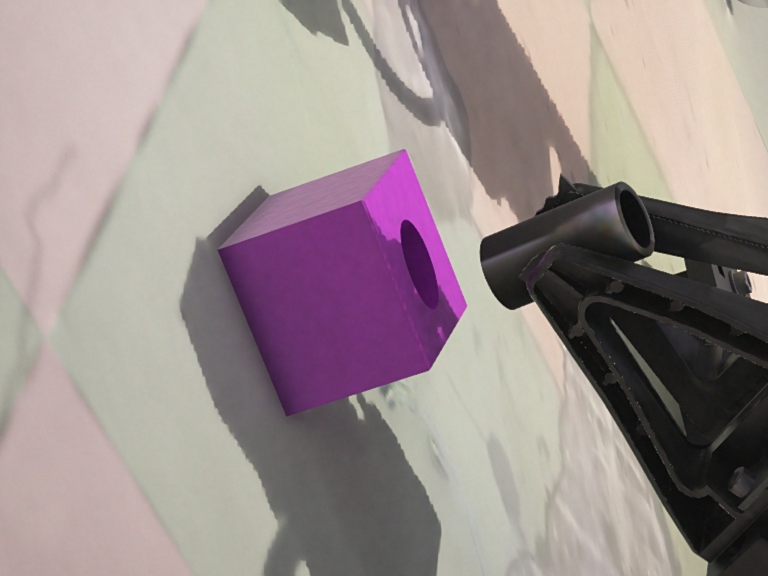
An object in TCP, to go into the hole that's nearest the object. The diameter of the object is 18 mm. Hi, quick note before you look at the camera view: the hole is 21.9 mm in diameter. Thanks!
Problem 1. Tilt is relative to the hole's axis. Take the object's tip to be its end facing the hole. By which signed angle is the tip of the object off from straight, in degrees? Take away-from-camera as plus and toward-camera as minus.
+9°

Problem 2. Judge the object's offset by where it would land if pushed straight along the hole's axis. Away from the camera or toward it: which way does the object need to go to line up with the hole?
away

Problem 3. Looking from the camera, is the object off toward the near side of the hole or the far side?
Near side

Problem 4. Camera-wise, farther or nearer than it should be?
Nearer

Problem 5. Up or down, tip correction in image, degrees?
Up 3°

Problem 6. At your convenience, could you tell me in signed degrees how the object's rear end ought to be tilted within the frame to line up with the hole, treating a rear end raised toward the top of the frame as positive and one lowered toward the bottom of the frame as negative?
-3°

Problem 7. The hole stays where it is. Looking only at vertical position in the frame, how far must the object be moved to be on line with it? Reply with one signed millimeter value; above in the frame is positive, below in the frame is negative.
+7.8 mm
